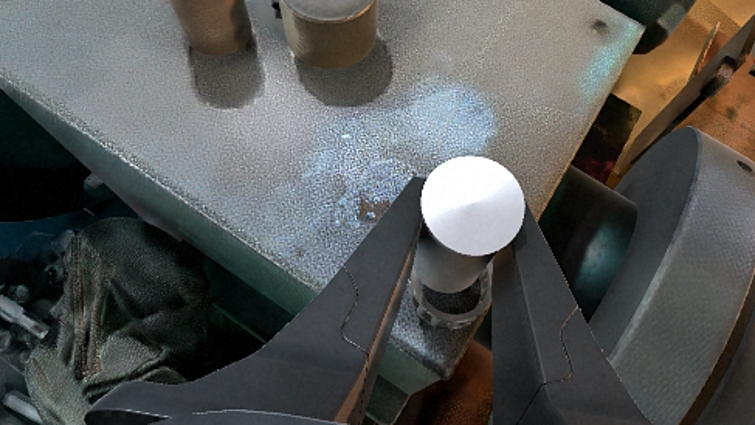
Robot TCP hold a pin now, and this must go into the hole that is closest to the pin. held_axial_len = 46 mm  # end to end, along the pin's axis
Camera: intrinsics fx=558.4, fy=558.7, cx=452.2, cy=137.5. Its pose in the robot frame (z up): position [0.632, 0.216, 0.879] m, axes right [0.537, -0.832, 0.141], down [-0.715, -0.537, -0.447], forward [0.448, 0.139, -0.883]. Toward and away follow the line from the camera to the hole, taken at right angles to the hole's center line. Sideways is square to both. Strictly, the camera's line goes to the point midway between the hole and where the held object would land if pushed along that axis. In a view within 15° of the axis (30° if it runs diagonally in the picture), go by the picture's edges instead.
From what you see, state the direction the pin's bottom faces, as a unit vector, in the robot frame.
[0.02, -0.01, -1.00]

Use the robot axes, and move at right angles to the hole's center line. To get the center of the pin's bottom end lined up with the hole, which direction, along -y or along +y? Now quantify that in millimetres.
4.7 mm -y

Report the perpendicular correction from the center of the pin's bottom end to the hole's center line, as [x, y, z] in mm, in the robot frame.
[-1.9, -4.7, 0.0]

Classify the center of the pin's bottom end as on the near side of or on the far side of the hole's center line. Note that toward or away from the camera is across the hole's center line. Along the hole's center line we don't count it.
Far side

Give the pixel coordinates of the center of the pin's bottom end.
(447, 257)

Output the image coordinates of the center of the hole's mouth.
(454, 277)

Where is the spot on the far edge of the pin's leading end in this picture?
(464, 228)

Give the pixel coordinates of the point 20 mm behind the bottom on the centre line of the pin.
(457, 237)

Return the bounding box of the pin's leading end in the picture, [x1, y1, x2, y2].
[412, 223, 482, 293]

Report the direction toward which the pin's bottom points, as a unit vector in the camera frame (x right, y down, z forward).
[-0.12, 0.44, 0.89]

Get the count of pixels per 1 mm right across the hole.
3.5

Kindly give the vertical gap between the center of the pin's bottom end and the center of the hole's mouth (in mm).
6.4

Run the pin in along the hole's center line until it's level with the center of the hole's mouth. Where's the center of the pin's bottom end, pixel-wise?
(444, 263)

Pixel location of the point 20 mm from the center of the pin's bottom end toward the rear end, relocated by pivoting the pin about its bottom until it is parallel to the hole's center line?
(458, 236)
